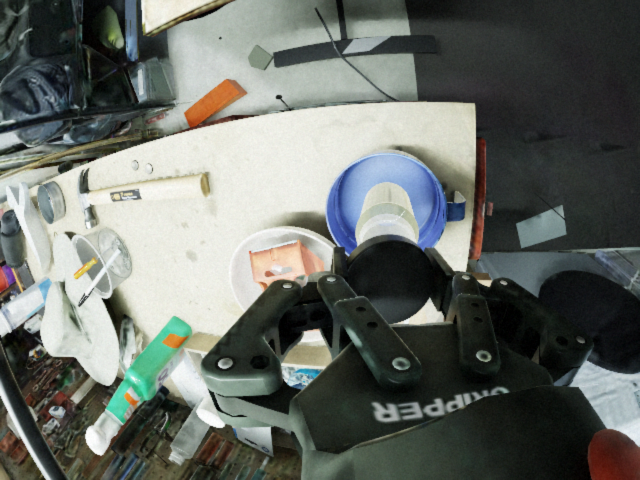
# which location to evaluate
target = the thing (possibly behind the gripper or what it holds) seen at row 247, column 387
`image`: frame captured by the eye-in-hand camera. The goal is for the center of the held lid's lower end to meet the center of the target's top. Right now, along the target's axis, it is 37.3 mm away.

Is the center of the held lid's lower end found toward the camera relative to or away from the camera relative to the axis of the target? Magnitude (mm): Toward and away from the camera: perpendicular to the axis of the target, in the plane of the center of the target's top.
0 mm

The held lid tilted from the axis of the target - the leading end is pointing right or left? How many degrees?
left, 11°

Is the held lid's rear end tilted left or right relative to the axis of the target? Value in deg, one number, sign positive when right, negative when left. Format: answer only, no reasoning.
+11

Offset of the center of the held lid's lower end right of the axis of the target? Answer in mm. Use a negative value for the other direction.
0
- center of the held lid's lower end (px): (386,277)
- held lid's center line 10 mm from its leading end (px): (389,285)
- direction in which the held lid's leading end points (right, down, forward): [0.04, -0.31, 0.95]
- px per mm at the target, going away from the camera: 1.3
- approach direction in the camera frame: [0.22, -0.40, 0.89]
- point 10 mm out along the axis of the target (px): (386,254)
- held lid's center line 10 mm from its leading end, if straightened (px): (386,286)
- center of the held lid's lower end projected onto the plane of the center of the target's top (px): (387,248)
